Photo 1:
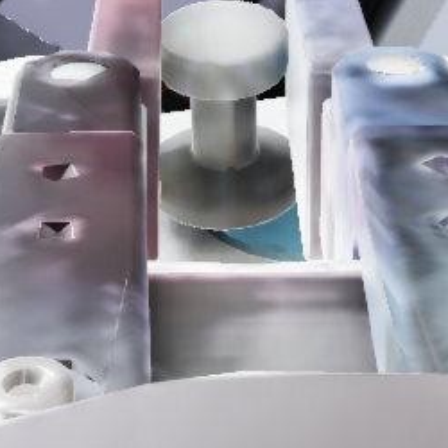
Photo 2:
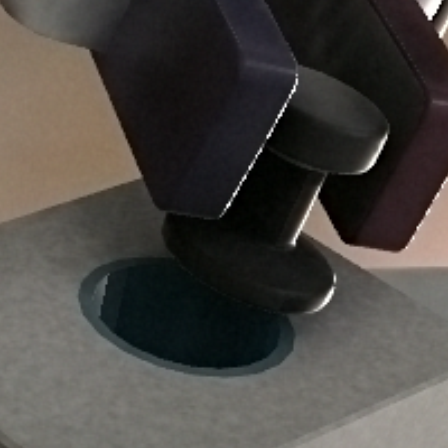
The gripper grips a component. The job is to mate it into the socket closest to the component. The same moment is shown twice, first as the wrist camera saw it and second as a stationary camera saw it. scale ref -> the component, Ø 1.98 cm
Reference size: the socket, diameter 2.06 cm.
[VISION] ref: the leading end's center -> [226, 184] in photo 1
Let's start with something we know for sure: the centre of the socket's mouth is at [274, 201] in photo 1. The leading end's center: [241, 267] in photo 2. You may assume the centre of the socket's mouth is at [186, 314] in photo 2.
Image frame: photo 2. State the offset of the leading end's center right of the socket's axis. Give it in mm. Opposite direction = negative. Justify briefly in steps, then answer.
Leading end at [241, 267], socket at [186, 314]
Gap along the axis ≈ 4.0 mm
Pushed straight in, it lands at [234, 297]
Its miss has a component of 42.7 px right
Scale that way ≈ 9.21 px/mm
Offset = 42.7 / 9.21 = 4.6 mm
Answer: 4.6

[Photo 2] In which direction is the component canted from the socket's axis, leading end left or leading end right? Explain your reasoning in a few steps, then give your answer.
Leading end at [241, 267]
20 mm back along its center line: [314, 112]
If it were straight, that would be at [281, 108]
The difference has a component of 33.6 px right
At about 9.47 px/mm, that's 33.6 / 9.47 = 3.5 mm
Its rear end leans asin(3.5 / 20) = 10° that way, so its leading end points left
Answer: left

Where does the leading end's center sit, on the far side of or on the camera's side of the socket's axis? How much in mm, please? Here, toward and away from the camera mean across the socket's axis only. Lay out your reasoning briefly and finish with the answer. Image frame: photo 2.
Photo 2: leading end at [241, 267], socket at [186, 314]
Photo 1: leading end at [226, 184], socket at [274, 201]
Let g be the gap along the axis, d the offset away from photo 2's camera, and s the offset to the right in photo 2
s ≈ 4.6 mm
In photo 2 it looks 6.6 mm out along the axis: 0.87 g + 0.5 d = 6.6
In photo 1 it looks 0.7 mm out along the axis: 0.83 g - 0.54 d + 0.17 s = 0.7
Solving: g = 4.0 mm, d = 6.3 mm
Answer: far side, 6.3 mm

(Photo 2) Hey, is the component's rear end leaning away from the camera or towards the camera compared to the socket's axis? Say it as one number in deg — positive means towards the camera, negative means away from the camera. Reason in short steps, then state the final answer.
If it were straight, the component would be seen about 61° from end-on
It's seen about 67° from end-on
Its rear end leans 67 - 61 = 6° away from the camera, so its leading end points towards the camera
Answer: -6
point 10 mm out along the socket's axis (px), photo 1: [289, 136]
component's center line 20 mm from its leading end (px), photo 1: [221, 44]
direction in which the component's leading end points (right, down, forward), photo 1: [0.01, 0.92, 0.39]
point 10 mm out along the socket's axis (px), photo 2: [205, 236]
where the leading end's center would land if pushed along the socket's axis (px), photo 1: [220, 210]
